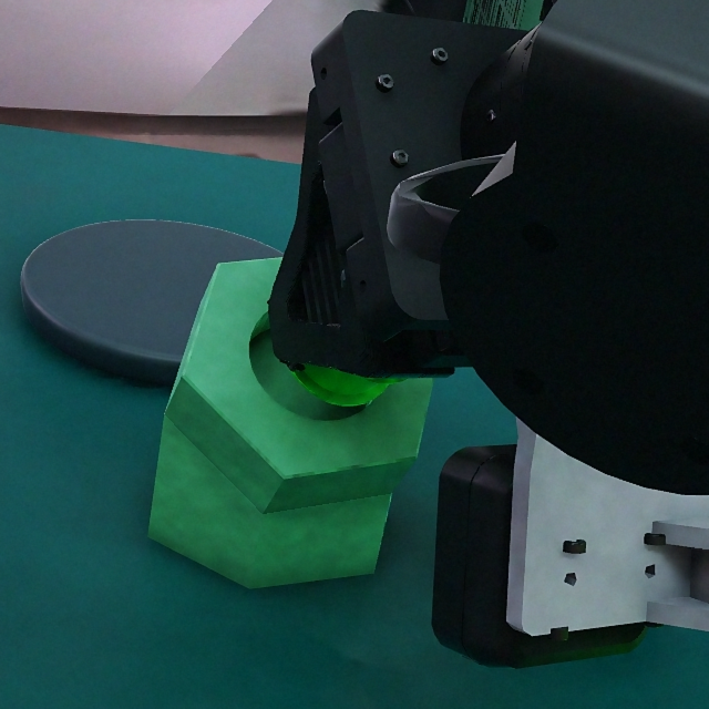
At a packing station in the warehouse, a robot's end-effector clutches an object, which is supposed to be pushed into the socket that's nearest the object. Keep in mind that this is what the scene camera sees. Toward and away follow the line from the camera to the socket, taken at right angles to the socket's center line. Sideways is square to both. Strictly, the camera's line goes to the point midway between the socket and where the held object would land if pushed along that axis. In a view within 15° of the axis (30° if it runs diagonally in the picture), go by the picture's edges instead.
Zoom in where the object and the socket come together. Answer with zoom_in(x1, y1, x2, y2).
zoom_in(180, 180, 490, 490)
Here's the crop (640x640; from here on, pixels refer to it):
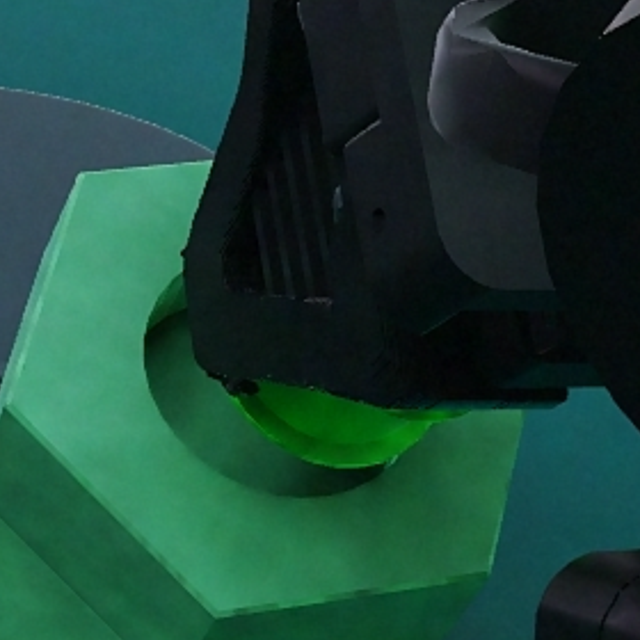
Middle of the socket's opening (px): [283, 370]
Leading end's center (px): [319, 338]
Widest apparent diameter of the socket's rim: 287 px
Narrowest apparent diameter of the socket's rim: 235 px
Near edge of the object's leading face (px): [259, 440]
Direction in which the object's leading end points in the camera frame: [-0.51, 0.33, 0.80]
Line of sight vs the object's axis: 36.8°
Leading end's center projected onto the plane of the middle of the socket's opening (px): [302, 367]
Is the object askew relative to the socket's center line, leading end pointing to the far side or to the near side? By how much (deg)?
Far side, 1.7°
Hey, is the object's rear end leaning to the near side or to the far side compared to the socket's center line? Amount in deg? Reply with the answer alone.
Near side, 1.7°
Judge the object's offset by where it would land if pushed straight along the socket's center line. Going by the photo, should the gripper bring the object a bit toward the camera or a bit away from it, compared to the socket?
A bit toward the camera, 1.8 mm.
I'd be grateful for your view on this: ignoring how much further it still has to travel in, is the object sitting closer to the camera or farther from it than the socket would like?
farther
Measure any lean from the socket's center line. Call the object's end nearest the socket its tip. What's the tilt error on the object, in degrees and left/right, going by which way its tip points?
15.3° left
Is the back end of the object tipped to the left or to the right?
right
